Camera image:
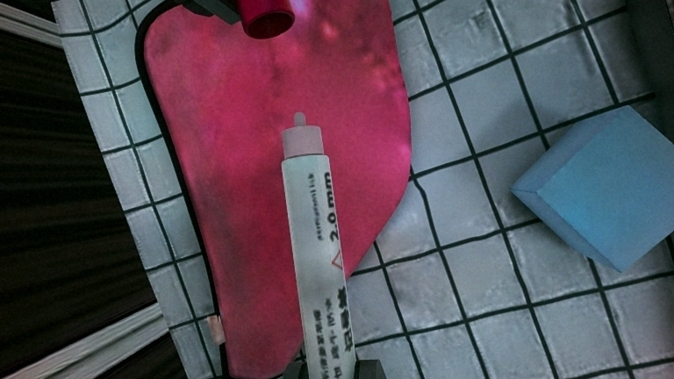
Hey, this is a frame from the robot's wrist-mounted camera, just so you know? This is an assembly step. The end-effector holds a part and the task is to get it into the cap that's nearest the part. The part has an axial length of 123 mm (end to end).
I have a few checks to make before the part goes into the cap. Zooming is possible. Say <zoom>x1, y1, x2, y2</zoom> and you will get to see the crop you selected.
<zoom>90, 0, 450, 360</zoom>
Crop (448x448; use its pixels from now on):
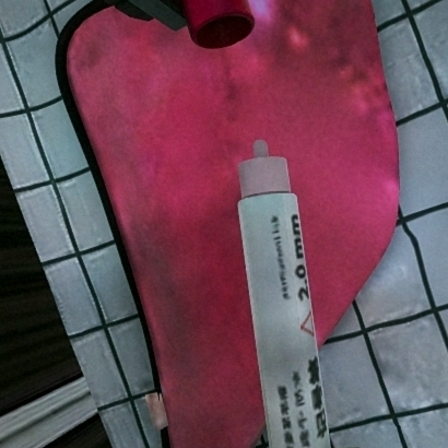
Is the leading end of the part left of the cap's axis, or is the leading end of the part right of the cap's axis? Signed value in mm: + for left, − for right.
0.0
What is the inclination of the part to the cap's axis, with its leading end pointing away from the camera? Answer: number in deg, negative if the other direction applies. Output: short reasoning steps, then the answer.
If it were straight, the part would be seen about 76° from end-on
It's seen about 74° from end-on
Its back end leans 76 - 74 = 2° toward the camera, so its leading end points away from the camera
Final answer: 2
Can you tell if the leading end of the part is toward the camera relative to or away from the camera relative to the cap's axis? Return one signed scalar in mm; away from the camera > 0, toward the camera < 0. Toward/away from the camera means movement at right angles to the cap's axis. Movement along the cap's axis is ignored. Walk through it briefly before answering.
Leading end at [259, 139], cap at [224, 32]
Gap along the axis ≈ 26.7 mm
Pushed straight in, it lands at [227, 40]
Its miss has a component of 8.9 px away from the camera
Scale that way ≈ 1.99 px/mm
Offset = 8.9 / 1.99 = 4.5 mm
Final answer: 4.5
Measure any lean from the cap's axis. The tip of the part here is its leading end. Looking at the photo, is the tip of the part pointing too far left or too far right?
It's pointing too far right.
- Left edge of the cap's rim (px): [196, 40]
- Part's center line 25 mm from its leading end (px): [272, 236]
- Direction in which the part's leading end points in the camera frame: [-0.14, -0.99, 0.04]
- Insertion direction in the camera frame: [-0.31, -0.95, 0.01]
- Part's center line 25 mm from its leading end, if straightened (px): [289, 232]
